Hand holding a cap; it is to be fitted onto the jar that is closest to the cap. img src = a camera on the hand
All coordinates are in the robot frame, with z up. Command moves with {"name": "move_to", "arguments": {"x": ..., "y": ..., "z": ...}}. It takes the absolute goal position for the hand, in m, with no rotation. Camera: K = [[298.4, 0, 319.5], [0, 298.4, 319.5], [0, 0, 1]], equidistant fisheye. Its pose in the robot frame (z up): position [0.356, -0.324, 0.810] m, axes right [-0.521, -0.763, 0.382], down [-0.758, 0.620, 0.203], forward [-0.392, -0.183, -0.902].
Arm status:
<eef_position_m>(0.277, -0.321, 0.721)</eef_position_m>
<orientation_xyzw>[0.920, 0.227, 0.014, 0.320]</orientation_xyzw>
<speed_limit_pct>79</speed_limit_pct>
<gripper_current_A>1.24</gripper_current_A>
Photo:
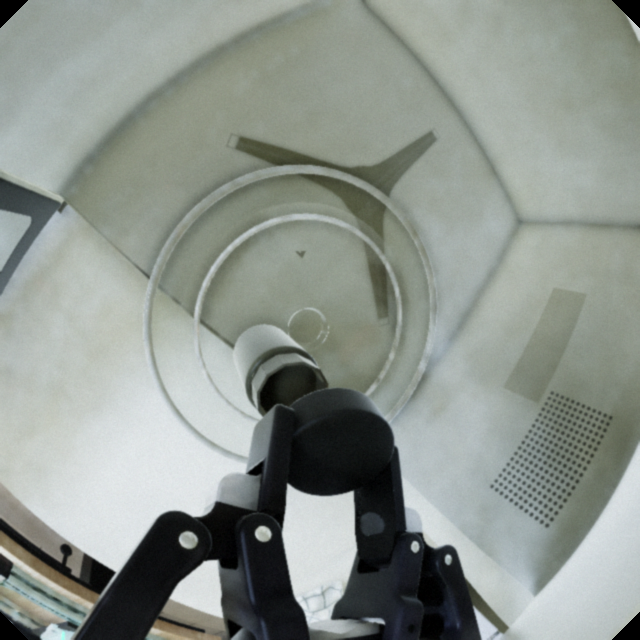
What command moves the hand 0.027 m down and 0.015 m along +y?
{"name": "move_to", "arguments": {"x": 0.277, "y": -0.306, "z": 0.694}}

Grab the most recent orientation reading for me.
[0.920, 0.227, 0.014, 0.320]
